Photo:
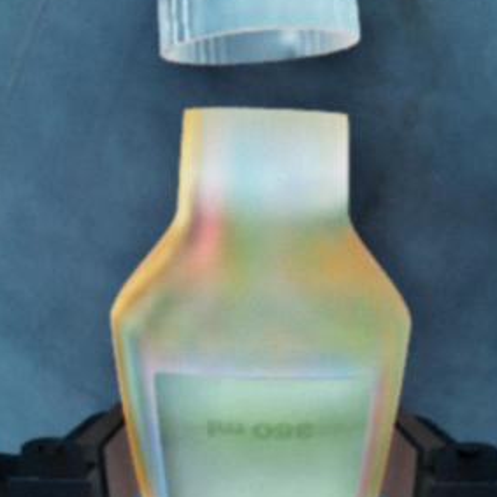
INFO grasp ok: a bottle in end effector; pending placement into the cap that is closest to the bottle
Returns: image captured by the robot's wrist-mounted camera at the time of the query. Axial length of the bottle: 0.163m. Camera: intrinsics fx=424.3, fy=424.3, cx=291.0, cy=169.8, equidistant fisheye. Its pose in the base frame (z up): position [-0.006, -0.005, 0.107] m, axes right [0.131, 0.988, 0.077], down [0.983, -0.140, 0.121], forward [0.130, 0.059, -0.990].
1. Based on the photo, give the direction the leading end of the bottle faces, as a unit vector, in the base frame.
[-0.99, 0.17, -0.03]

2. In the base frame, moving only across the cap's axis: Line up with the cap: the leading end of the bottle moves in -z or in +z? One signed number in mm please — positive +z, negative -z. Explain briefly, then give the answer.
Move right ≈ 0.0 mm, along [0.05, 1.00, 0.02]
Move away from the camera ≈ 0.1 mm, along [0.00, 0.02, -1.00]
z: 0.0 × 0.02 + 0.1 × -1.0 = -0.1 mm
Final answer: -0.1

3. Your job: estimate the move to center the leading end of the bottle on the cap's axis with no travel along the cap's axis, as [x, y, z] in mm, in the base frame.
[0.0, 0.0, -0.1]

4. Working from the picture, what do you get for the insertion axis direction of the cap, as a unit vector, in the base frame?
[-1.00, 0.05, 0.00]

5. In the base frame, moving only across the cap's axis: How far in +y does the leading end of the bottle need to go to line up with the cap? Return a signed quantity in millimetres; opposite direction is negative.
0.0

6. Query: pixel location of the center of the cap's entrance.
(260, 48)

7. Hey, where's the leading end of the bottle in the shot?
(266, 112)

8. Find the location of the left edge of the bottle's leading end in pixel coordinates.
(185, 110)

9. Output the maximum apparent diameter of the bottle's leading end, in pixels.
164 px

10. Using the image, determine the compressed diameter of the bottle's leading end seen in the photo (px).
8 px

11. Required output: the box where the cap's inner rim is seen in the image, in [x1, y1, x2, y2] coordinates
[169, 28, 352, 63]

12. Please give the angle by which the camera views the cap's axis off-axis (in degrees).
80°

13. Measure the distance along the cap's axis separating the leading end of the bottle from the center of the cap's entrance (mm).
13.2 mm

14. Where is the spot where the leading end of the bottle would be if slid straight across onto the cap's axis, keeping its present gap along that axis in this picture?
(265, 112)

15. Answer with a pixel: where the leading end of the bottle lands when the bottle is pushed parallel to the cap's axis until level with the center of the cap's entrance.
(261, 48)

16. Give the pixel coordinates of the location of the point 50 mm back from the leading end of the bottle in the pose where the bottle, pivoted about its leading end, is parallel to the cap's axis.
(286, 336)
